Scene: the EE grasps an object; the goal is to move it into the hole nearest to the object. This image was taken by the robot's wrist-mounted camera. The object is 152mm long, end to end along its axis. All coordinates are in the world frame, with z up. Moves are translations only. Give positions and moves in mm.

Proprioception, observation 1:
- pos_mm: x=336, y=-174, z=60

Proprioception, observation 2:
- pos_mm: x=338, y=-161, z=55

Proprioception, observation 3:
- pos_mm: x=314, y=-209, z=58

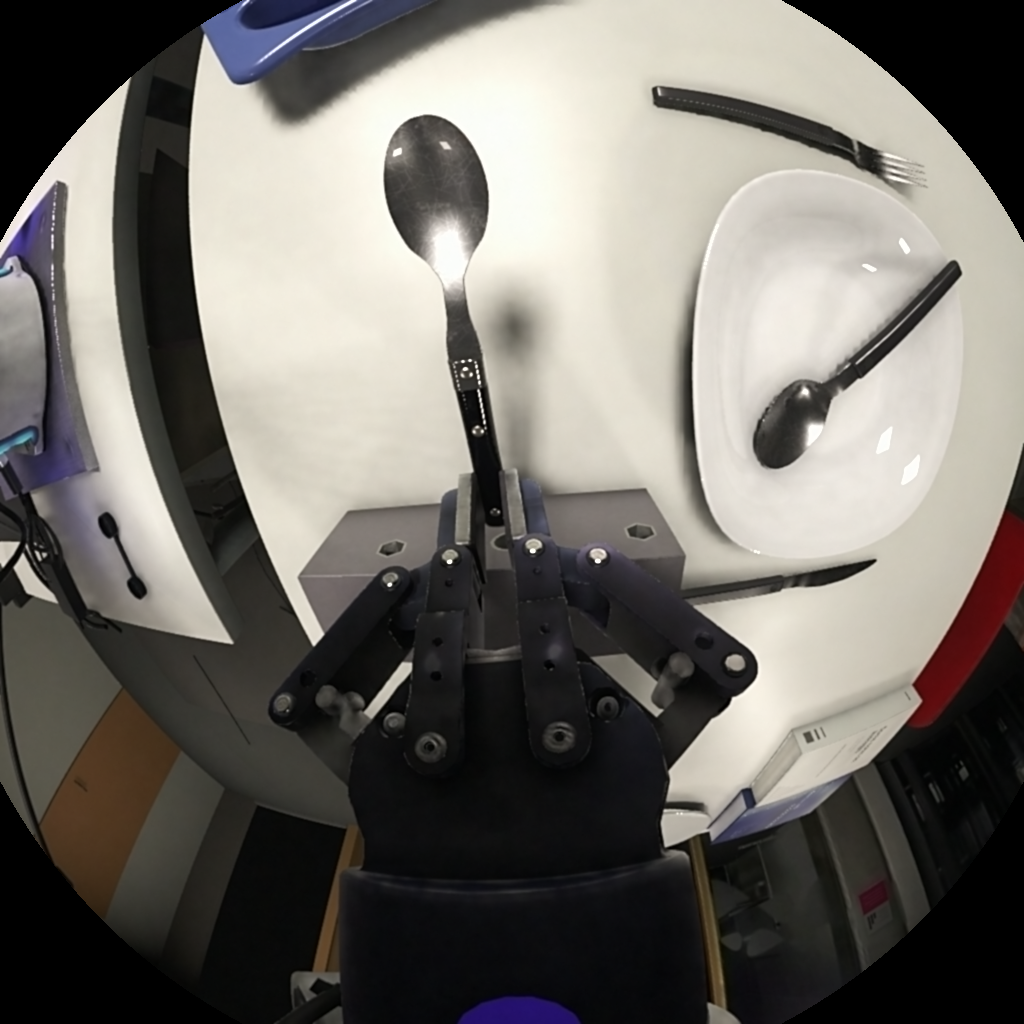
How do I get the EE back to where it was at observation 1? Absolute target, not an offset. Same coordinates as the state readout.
x=336, y=-174, z=60
